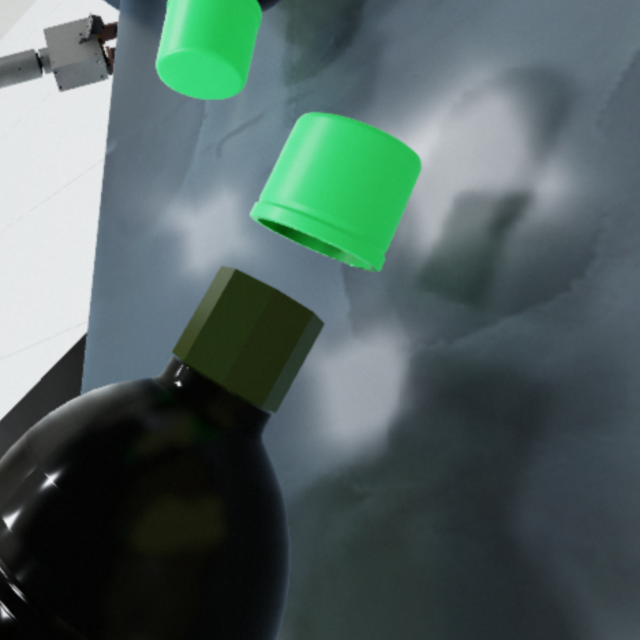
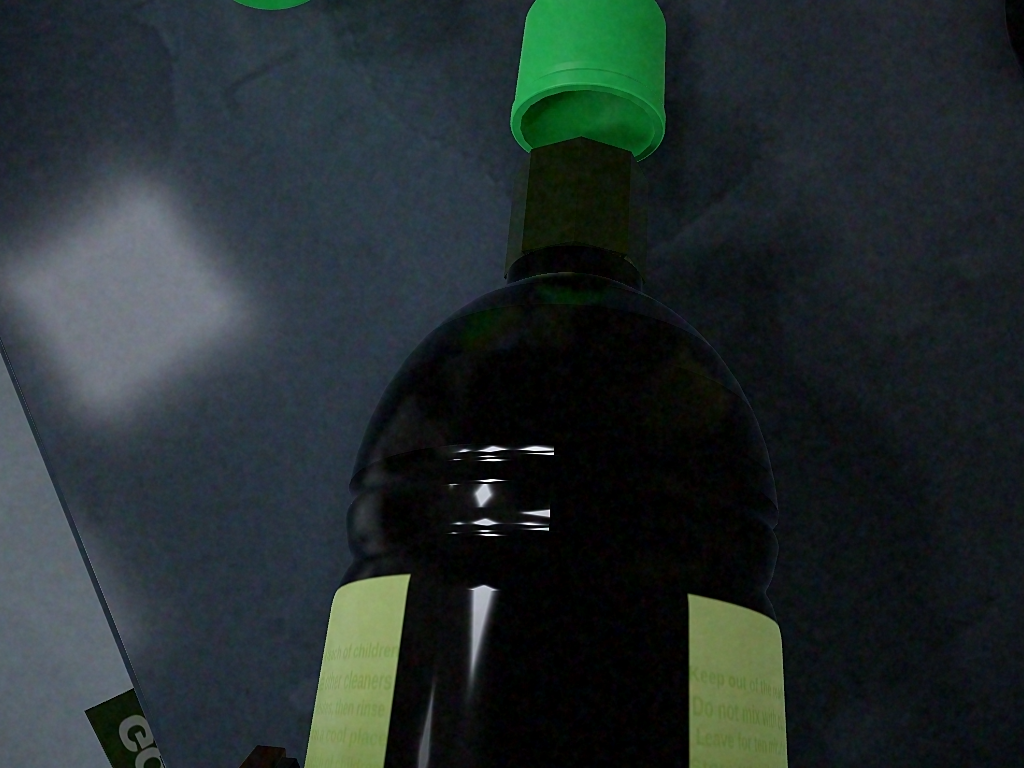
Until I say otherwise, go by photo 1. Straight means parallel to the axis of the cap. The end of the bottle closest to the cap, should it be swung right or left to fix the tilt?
It should be swung left.
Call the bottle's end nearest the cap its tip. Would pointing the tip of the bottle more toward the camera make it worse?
No
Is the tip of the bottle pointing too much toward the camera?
No
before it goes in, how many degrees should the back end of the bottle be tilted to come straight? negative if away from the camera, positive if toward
-6°
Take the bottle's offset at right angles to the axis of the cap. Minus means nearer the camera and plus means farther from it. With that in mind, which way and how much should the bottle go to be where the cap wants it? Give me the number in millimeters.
+3.3 mm
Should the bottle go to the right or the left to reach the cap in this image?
The right
